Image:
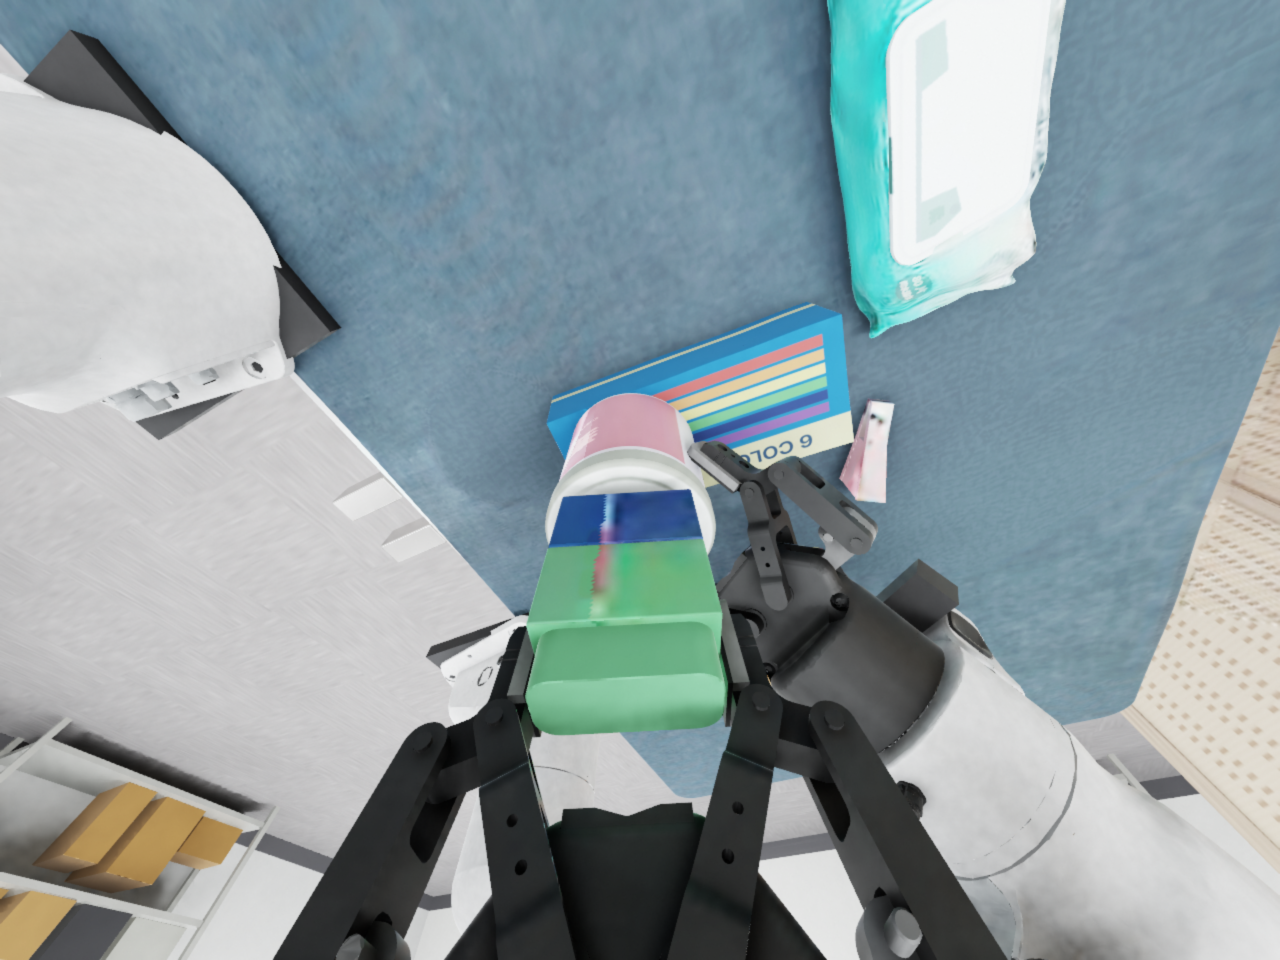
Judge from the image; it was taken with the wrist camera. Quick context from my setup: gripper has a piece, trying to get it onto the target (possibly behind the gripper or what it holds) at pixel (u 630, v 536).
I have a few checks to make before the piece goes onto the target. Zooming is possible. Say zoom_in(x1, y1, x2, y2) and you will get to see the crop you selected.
zoom_in(360, 190, 950, 780)
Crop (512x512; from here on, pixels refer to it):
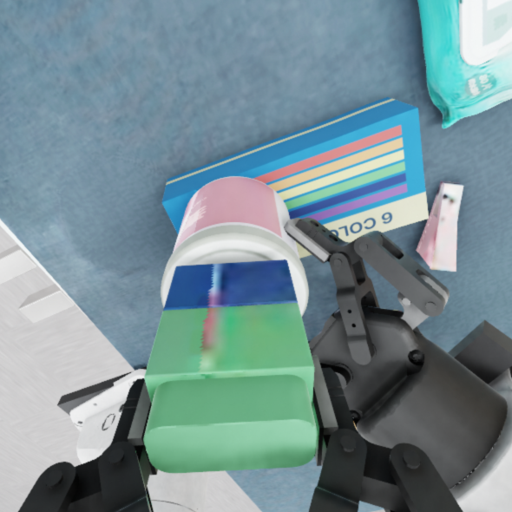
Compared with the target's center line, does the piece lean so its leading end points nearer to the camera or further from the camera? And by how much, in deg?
3 deg further
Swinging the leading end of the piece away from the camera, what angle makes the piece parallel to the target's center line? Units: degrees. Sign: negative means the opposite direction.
-3
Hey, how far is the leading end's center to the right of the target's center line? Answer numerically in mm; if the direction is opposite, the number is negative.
0
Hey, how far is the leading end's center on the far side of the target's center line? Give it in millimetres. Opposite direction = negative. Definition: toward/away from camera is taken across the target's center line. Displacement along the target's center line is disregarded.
-9
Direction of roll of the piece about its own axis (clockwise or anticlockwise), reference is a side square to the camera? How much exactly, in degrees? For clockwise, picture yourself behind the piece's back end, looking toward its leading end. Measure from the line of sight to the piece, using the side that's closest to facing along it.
4 deg anticlockwise
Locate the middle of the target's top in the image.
(234, 301)
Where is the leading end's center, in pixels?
(235, 306)
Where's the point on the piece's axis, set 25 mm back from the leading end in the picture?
(235, 336)
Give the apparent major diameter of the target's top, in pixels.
146
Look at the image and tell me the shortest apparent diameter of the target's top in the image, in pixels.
114
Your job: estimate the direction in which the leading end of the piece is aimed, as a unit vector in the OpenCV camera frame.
[-0.02, -0.49, 0.87]
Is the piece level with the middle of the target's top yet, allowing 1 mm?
No
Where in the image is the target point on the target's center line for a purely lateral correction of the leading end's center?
(234, 318)
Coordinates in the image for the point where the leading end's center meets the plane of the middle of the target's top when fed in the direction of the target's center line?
(235, 289)
